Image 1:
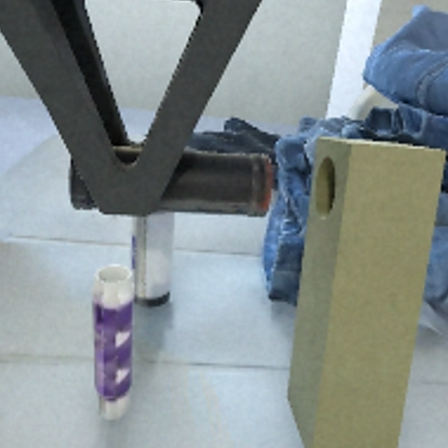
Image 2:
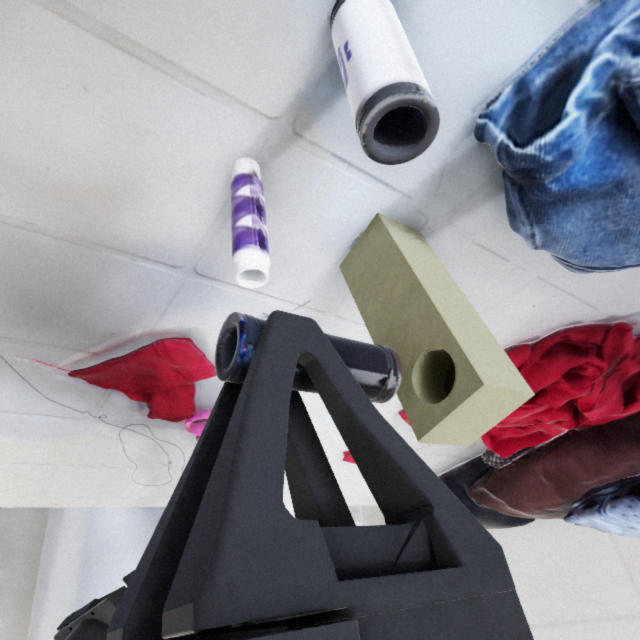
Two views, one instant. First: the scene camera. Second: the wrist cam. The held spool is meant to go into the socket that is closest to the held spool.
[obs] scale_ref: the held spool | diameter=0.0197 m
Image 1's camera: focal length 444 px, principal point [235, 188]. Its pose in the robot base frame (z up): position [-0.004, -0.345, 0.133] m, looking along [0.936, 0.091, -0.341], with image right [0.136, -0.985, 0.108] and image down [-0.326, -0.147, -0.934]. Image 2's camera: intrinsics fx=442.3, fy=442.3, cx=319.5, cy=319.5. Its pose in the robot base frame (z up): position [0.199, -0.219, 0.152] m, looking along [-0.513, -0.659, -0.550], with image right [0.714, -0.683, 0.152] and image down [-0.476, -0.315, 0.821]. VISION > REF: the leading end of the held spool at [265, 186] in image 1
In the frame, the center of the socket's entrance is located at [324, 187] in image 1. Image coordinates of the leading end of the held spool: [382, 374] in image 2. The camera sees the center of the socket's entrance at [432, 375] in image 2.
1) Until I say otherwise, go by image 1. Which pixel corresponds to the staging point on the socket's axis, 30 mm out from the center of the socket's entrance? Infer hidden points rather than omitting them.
[234, 181]
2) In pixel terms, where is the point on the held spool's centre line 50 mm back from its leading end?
[101, 177]
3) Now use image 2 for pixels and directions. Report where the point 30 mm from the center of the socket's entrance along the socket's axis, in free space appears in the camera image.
[369, 363]
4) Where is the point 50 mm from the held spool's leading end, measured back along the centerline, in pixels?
[250, 350]
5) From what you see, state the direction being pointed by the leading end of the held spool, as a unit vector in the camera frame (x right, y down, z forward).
[0.83, 0.20, 0.51]
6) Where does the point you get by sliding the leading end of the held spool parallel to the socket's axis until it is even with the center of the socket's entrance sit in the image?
[424, 382]
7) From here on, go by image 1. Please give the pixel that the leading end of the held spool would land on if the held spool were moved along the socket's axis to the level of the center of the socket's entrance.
[329, 191]
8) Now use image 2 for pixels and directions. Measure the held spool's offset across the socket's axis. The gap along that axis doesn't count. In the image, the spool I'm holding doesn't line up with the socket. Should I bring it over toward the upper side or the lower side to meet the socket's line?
upper
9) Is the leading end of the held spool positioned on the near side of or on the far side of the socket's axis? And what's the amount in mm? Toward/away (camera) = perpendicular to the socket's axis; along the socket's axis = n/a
far side, 3.4 mm
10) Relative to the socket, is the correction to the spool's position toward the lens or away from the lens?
Toward the lens
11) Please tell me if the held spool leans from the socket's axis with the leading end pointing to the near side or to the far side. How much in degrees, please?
near side, 1°
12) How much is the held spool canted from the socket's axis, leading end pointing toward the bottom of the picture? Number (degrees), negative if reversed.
0
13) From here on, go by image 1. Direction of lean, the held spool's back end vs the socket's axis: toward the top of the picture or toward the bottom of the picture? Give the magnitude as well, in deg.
down, 1°
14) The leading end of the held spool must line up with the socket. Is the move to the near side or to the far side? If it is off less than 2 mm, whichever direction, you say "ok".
far side
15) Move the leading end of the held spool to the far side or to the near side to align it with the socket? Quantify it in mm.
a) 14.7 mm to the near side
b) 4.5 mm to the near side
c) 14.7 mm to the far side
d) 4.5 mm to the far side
d
